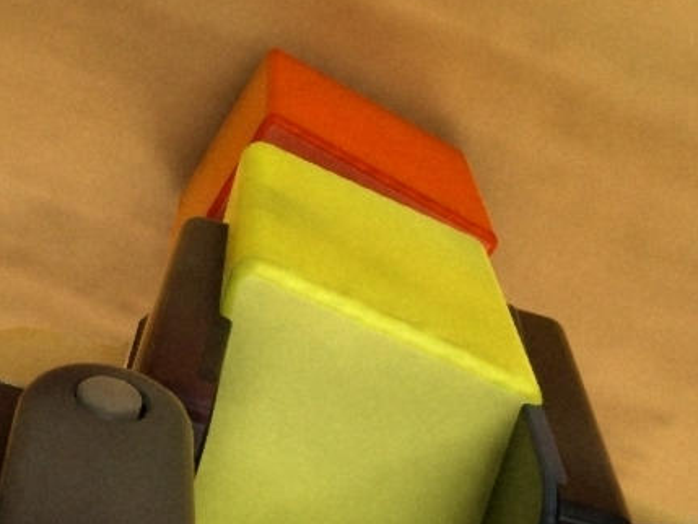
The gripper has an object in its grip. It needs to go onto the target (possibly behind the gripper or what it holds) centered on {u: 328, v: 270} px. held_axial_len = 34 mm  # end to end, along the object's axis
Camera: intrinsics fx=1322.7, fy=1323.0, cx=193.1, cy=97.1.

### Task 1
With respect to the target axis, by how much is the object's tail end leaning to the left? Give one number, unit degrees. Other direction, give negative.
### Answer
0.4

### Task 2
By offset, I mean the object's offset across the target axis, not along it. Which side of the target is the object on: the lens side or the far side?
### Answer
the lens side

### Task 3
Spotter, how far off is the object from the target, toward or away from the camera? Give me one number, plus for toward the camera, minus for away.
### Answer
+3.7 mm

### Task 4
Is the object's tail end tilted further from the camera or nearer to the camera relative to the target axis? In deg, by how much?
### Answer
1.4° nearer

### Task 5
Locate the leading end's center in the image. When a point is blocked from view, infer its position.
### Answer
[331, 307]

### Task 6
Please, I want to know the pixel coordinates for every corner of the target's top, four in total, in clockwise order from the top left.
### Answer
[272, 110], [506, 242], [381, 419], [156, 297]

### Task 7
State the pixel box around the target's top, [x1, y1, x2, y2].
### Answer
[156, 110, 506, 419]

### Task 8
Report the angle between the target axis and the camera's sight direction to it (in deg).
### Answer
24.3

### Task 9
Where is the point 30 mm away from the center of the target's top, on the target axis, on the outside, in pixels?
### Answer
[339, 392]

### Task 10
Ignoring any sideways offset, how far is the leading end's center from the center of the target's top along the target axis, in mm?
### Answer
18.0 mm

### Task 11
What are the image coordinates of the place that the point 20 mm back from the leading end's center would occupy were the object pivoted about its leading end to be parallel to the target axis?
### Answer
[339, 400]

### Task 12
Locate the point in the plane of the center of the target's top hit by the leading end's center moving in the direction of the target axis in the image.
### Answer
[326, 242]
